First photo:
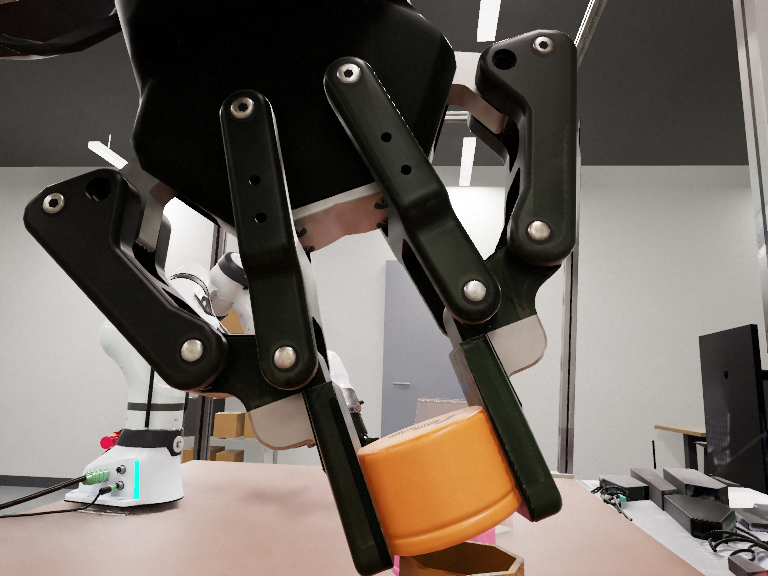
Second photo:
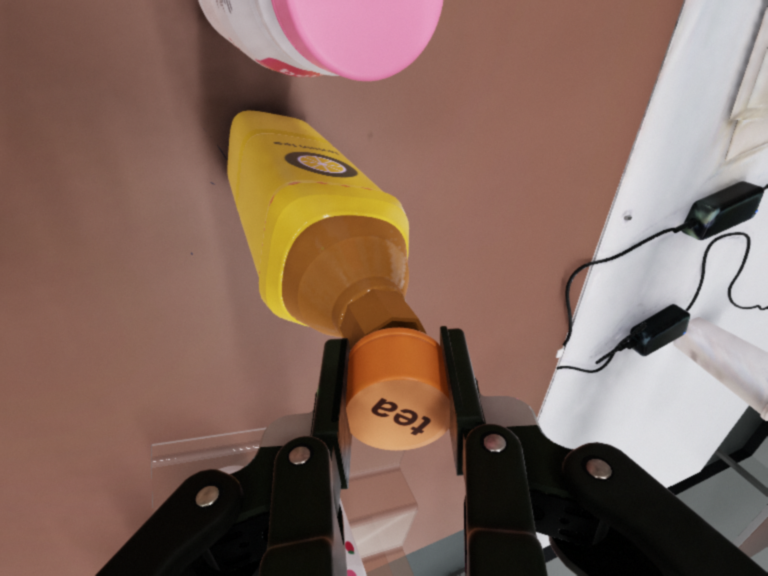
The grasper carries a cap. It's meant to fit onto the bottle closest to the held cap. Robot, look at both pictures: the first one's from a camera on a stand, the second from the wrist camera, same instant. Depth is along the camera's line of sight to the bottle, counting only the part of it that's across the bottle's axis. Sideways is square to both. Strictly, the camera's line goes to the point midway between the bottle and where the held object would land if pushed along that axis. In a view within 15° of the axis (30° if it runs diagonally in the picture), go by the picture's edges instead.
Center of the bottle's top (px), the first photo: (461, 555)
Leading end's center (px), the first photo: (453, 523)
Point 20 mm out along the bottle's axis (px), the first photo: (462, 456)
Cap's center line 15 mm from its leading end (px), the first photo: (428, 454)
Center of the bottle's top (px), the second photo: (393, 348)
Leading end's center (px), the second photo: (396, 363)
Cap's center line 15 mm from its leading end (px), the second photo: (398, 401)
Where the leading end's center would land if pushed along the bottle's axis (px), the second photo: (388, 350)
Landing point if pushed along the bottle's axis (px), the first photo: (453, 556)
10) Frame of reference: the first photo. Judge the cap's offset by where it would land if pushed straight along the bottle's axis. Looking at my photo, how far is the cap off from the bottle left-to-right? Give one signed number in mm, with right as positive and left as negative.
-1.7 mm
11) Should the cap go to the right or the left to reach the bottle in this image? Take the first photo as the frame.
The right
